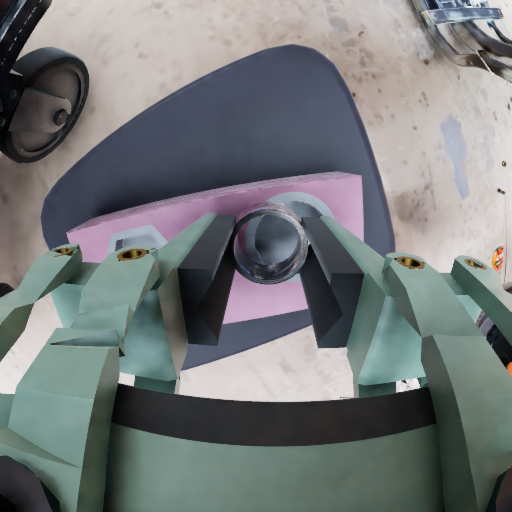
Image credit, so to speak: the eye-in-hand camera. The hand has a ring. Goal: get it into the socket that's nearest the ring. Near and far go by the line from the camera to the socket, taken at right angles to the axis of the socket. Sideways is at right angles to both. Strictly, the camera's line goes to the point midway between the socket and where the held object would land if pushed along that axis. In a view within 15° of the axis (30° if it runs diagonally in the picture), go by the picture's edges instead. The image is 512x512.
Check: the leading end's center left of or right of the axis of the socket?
left

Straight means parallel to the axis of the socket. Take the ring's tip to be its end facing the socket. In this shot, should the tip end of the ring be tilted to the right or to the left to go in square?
It should be tilted to the left.

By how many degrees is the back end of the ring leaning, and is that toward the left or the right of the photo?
6.5°, toward the left.

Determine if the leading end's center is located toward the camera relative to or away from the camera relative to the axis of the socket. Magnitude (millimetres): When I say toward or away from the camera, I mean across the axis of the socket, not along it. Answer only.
toward, 8.3 mm

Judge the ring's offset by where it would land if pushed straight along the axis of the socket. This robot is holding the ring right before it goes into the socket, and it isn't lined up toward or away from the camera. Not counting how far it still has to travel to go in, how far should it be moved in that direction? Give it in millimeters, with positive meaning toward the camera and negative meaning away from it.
-8.3 mm
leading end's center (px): [268, 237]
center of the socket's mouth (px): [293, 239]
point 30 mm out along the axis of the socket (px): [313, 267]
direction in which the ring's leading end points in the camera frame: [0.04, -0.37, 0.93]
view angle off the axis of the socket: 22.3 deg
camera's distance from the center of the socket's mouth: 11.2 cm
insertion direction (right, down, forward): [-0.09, -0.36, 0.93]
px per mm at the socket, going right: 2.3
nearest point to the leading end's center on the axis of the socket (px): [295, 242]
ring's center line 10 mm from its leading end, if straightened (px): [271, 244]
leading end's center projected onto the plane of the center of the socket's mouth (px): [266, 234]
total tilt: 7.4 deg
